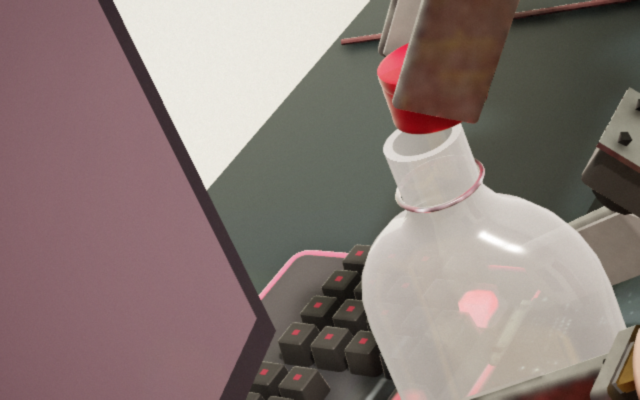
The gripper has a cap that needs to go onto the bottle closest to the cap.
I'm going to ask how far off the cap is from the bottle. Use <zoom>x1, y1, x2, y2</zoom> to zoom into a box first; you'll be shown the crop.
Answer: <zoom>310, 0, 540, 230</zoom>
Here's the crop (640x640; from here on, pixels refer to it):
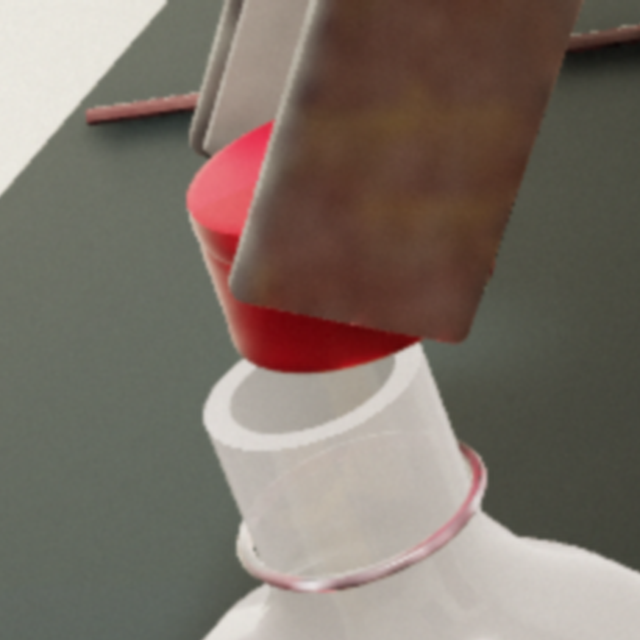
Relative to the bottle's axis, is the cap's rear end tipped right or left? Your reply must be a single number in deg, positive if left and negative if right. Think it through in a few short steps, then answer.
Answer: Bottom at (363, 297)
10 mm back along its center line: (336, 220)
If it were straight, that would be at (334, 221)
The difference has a component of 1.5 px right
At about 9.18 px/mm, that's 1.5 / 9.18 = 0.2 mm
Its rear end leans asin(0.2 / 10) = 1° that way, so its bottom points left
Answer: -1
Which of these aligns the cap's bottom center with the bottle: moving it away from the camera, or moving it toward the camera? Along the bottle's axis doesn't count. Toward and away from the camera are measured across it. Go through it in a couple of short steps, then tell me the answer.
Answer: Bottom at (363, 297), bottle at (312, 383)
Gap along the axis ≈ 2.2 mm
Pushed straight on, it lands at (369, 313)
Its miss has a component of 44.8 px away from the camera
Scale that way ≈ 4.35 px/mm
Offset = 44.8 / 4.35 = 10.3 mm
Answer: Toward
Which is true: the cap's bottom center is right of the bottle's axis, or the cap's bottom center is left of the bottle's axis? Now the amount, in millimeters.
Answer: Right, 8.6 mm
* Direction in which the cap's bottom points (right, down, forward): [0.34, 0.81, 0.48]
